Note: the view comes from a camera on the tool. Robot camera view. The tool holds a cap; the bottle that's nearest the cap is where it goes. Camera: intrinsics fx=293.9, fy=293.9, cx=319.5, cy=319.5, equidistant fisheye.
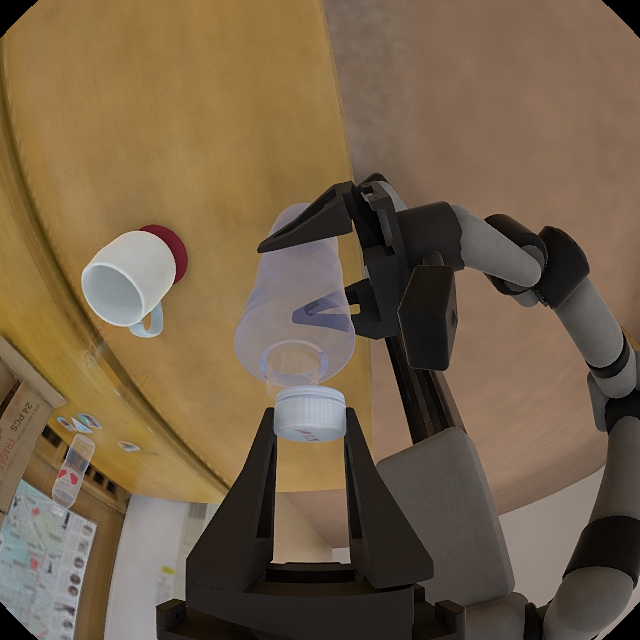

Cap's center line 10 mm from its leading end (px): (310, 417)
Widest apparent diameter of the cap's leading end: 68 px
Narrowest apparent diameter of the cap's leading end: 24 px
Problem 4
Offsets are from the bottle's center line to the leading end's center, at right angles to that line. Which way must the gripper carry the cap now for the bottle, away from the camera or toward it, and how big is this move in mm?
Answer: Away from the camera, 3.6 mm.
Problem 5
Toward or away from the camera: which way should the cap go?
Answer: Away from the camera
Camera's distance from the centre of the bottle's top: 14.8 cm
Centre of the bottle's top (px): (292, 389)
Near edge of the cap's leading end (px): (311, 384)
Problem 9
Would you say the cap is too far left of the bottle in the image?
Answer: No
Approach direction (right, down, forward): [-0.02, -0.60, 0.80]
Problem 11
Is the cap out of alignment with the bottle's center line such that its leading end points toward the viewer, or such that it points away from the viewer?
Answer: Toward
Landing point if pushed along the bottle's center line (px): (310, 385)
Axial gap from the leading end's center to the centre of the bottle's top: 7.4 mm
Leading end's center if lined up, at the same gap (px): (291, 401)
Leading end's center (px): (310, 397)
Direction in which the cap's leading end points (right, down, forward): [0.00, -0.81, 0.58]
